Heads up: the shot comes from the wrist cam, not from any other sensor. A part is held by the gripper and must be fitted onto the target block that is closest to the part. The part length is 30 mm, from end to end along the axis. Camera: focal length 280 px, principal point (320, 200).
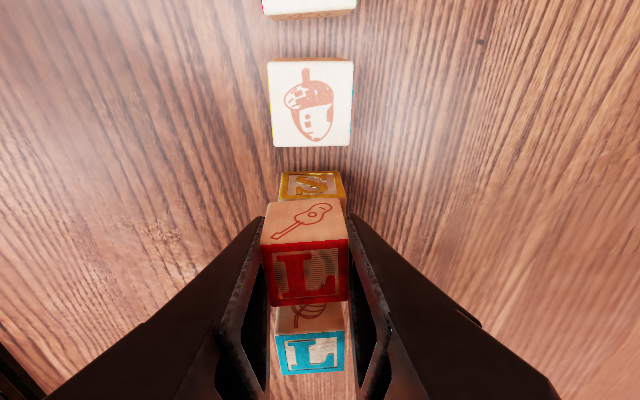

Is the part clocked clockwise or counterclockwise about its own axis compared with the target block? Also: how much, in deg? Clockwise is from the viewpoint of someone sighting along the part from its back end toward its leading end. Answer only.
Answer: counterclockwise, 3°
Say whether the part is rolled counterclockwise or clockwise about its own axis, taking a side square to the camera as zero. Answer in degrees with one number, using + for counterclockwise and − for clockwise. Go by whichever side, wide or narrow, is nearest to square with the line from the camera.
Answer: 3
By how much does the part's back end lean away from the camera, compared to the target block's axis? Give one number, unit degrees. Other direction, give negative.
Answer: -1
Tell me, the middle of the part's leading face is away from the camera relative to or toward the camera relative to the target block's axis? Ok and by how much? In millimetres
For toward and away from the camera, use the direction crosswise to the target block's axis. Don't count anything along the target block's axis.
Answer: toward, 1 mm
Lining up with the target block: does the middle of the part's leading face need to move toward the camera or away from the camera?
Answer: away
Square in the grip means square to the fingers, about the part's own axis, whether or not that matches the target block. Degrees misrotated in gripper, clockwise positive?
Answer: -2°
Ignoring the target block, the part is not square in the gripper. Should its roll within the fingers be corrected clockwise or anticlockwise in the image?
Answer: Clockwise
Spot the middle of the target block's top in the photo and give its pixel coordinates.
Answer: (313, 227)
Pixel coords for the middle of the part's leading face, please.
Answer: (306, 228)
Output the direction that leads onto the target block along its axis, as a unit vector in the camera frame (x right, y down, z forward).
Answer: [-0.06, -0.49, 0.87]
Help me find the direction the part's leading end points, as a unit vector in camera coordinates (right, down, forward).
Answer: [-0.06, -0.47, 0.88]
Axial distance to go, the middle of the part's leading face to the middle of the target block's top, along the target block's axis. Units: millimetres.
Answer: 2 mm
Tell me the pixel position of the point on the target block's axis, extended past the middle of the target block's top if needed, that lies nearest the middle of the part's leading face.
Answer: (313, 229)
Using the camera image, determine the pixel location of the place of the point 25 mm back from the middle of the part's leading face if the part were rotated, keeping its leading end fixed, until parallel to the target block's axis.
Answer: (306, 267)
